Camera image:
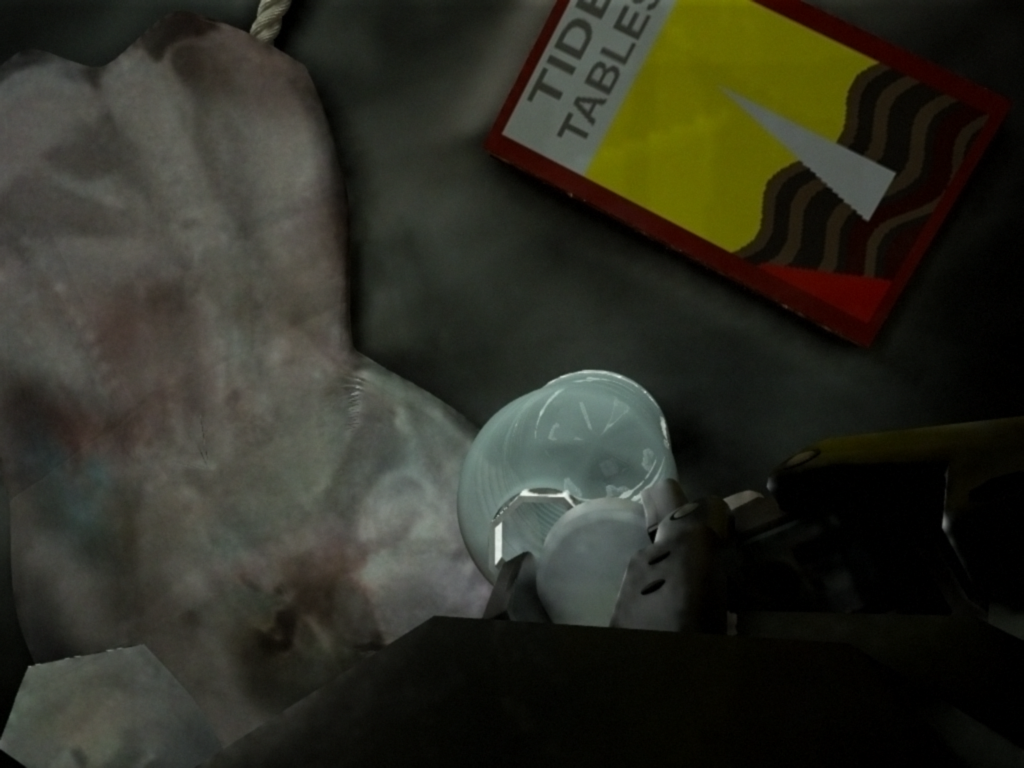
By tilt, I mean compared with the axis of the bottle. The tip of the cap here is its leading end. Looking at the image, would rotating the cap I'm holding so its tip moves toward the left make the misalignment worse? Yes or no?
Yes

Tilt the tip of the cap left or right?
Right

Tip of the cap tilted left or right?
Left

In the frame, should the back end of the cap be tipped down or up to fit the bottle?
up

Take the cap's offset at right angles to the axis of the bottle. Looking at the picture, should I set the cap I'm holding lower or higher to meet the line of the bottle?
higher

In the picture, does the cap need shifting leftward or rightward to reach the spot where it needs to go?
It needs shifting leftward.

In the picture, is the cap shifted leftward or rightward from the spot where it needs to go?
It's shifted rightward.

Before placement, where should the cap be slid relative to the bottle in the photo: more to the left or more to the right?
It should be slid more to the left.
